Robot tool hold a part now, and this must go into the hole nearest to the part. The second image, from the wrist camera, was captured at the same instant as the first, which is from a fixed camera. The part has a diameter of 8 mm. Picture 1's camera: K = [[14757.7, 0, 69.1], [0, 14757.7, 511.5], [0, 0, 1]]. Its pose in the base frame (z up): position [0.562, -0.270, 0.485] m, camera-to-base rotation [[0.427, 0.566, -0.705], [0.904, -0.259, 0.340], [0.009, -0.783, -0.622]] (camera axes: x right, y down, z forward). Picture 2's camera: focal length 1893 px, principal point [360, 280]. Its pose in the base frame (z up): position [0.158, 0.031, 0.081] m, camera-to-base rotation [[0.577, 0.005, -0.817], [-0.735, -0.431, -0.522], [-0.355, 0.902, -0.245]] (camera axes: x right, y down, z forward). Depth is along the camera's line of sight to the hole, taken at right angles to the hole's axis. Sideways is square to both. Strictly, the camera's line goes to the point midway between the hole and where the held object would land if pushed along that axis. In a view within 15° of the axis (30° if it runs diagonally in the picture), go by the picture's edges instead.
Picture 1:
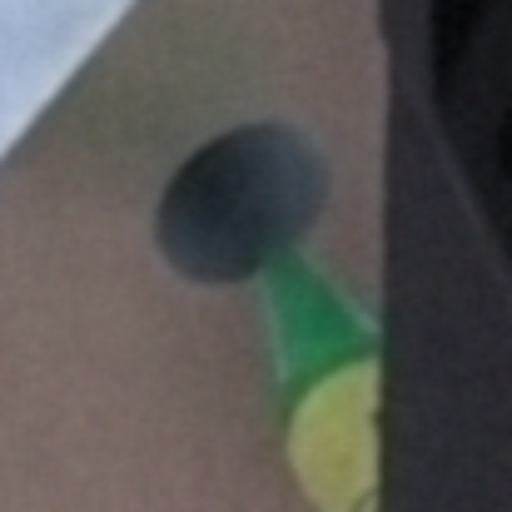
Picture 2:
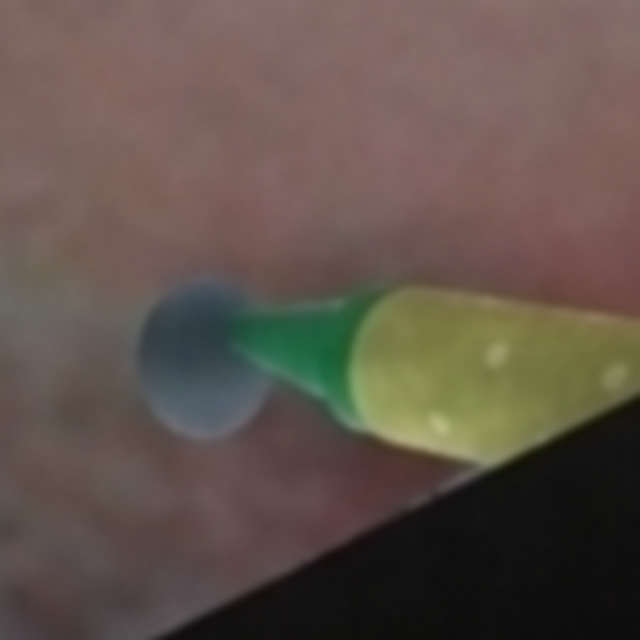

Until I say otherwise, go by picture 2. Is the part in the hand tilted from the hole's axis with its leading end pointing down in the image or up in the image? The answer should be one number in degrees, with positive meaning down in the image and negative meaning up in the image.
-5
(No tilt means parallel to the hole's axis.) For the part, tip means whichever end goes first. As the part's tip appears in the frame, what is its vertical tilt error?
Tip tilted up
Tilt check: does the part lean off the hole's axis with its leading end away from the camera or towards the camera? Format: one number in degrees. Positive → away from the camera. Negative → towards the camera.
-7
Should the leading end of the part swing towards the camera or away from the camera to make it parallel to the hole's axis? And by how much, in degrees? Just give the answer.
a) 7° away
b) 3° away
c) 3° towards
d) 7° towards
a
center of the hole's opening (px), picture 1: [242, 203]
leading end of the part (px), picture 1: [280, 261]
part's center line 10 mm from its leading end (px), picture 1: [344, 380]
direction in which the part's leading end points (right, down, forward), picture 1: [-0.29, -0.57, 0.77]
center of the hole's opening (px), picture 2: [207, 357]
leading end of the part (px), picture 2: [237, 330]
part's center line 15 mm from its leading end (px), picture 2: [421, 367]
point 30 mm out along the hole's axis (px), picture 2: [551, 383]
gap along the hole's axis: 3.0 mm
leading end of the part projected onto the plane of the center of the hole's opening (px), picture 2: [210, 329]
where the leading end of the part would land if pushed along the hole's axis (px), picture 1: [252, 226]
